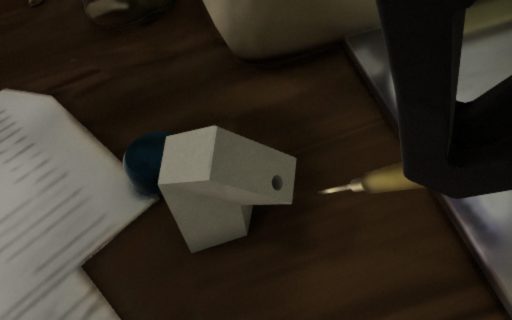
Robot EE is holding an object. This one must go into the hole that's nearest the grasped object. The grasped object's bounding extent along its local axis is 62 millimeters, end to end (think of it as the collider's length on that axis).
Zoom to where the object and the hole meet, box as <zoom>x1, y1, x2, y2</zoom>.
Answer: <zoom>240, 110, 430, 300</zoom>
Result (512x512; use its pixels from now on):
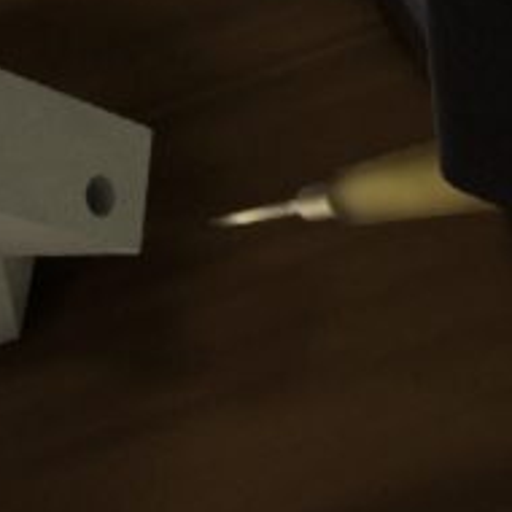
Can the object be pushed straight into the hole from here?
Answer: Not yet. Swing the object's rear end 7° down in the image and 9° away from the camera, pivoting on its leading end. Move the object 4.3 mm up in the image and 5.3 mm towards the camera. Then guide it straight in.
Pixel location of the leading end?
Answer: (208, 224)
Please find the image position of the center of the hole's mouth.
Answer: (100, 196)
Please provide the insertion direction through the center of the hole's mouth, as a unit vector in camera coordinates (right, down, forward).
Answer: [-0.70, 0.09, 0.71]
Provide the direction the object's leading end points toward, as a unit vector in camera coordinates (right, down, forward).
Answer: [-0.57, 0.20, 0.79]
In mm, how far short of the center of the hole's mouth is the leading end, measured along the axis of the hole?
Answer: 13.2 mm
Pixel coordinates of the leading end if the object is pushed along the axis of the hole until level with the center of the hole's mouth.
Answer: (129, 227)
